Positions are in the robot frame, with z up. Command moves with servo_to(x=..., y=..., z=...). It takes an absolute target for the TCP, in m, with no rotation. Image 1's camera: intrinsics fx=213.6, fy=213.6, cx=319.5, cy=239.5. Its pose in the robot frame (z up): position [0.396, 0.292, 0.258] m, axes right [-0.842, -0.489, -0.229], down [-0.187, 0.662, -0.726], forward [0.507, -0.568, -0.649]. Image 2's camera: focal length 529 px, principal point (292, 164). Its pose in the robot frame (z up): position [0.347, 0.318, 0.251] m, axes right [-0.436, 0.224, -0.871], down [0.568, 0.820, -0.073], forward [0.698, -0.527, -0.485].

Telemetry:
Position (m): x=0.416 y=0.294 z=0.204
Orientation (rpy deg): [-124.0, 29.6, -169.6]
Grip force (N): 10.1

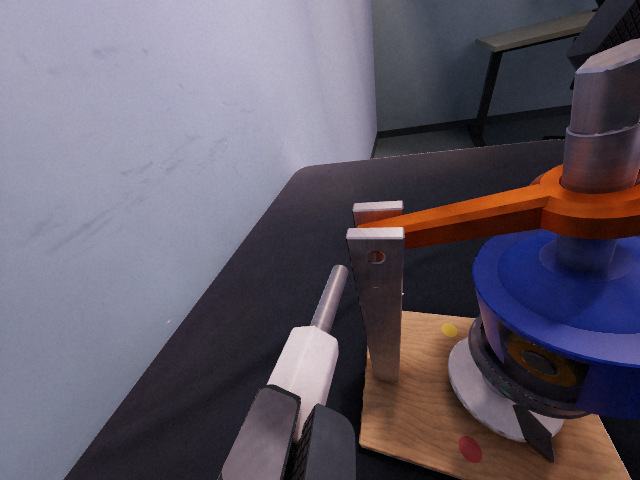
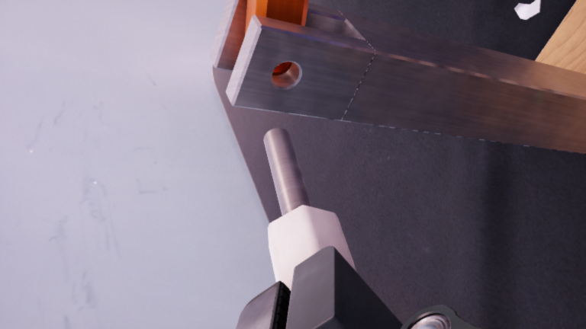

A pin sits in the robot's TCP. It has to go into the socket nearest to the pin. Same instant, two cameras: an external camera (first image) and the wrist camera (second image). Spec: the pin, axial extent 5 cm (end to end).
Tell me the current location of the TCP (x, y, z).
x=0.416 y=0.294 z=0.204
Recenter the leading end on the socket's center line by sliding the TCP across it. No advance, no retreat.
servo_to(x=0.404, y=0.291, z=0.204)
